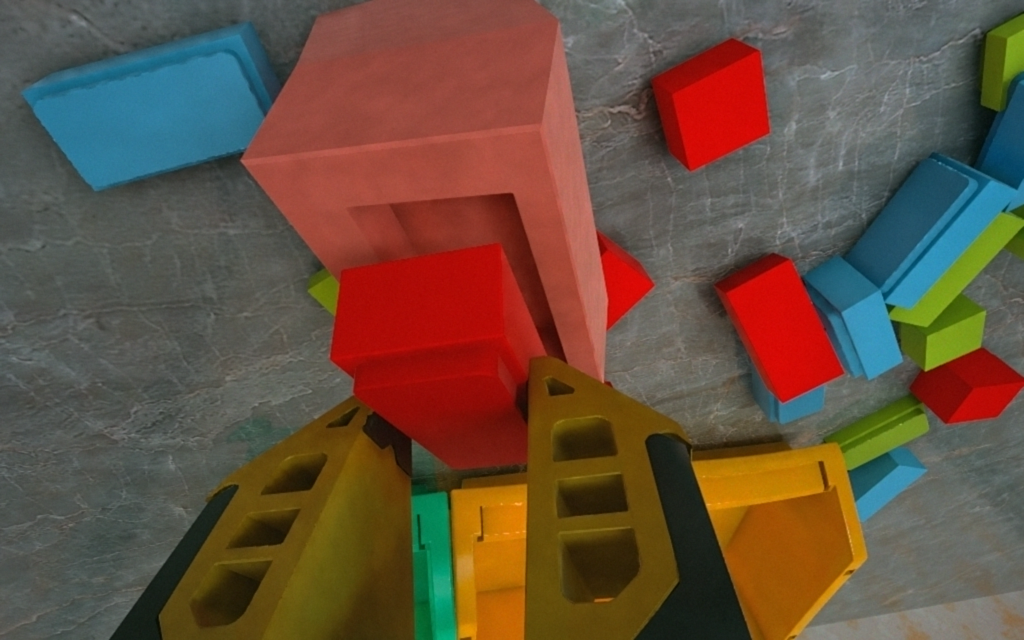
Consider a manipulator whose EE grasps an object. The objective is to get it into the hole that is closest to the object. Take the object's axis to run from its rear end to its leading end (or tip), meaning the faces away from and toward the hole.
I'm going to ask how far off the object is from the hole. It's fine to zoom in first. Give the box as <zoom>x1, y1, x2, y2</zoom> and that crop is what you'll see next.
<zoom>220, 50, 690, 520</zoom>
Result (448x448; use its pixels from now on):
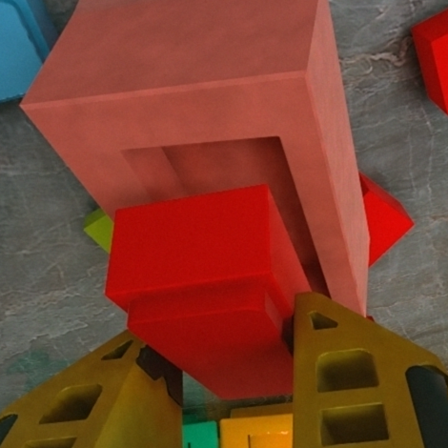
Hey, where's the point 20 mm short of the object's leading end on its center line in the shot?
(236, 346)
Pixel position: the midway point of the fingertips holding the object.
(233, 292)
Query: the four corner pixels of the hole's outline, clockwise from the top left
(118, 149), (279, 135), (332, 302), (220, 302)
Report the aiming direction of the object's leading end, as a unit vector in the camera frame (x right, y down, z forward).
[-0.04, -0.87, 0.49]
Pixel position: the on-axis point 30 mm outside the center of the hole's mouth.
(221, 342)
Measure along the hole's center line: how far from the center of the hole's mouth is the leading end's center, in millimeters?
12.0 mm
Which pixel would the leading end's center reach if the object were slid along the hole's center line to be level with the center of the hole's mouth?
(244, 230)
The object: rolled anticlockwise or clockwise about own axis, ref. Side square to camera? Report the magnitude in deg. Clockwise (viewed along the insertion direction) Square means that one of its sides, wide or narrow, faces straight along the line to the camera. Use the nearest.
anticlockwise, 17°
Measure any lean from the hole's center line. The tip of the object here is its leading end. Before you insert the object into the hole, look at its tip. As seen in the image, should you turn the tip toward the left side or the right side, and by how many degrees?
The right side, 10 degrees
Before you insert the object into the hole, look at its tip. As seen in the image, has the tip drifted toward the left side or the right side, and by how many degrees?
The left side, 10 degrees
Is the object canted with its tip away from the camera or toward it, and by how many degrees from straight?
Tip toward the camera, 2°
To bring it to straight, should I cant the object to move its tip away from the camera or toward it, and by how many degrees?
Tip away from the camera, 2°
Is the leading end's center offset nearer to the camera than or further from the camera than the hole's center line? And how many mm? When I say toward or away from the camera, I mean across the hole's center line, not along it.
nearer, 3.7 mm
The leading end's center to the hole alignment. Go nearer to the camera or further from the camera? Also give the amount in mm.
further, 3.7 mm
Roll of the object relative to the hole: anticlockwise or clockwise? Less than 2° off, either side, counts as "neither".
neither
